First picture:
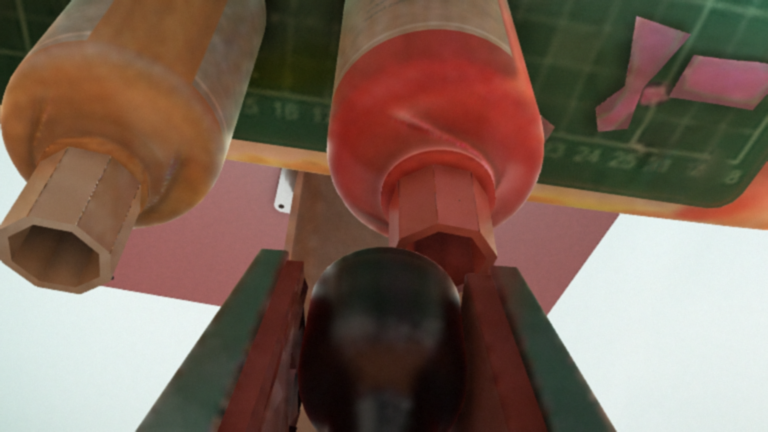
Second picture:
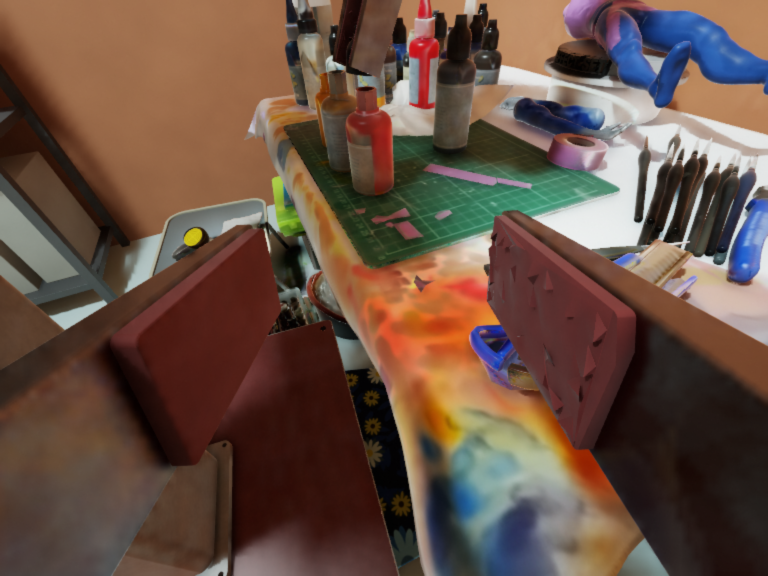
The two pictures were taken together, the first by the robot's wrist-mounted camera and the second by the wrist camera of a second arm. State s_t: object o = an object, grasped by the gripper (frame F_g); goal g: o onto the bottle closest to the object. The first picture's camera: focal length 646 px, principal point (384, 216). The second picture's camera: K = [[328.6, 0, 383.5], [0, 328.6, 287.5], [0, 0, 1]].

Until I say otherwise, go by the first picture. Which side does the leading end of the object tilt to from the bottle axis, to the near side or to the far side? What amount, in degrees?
Far side, 12.3 deg

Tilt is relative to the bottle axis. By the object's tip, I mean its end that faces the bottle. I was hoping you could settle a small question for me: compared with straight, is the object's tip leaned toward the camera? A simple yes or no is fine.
No

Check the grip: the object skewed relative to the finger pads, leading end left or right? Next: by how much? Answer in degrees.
Left, 0.3 deg

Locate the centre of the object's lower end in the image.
(385, 307)

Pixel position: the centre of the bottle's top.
(442, 262)

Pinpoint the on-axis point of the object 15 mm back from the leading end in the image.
(382, 395)

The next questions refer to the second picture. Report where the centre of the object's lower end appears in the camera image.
(359, 74)

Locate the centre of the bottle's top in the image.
(365, 88)

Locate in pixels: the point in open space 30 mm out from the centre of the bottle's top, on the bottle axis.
(361, 35)

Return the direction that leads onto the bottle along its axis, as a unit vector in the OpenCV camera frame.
[0.05, 0.71, 0.70]

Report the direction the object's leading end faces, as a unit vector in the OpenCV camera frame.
[-0.13, 0.79, 0.60]

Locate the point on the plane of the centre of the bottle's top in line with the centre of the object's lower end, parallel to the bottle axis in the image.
(360, 86)

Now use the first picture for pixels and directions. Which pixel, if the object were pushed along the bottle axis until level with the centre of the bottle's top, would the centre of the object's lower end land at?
(385, 262)

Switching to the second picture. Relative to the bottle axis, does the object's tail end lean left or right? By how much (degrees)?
Right, 10.3 deg

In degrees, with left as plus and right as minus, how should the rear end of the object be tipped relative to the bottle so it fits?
+10.3°
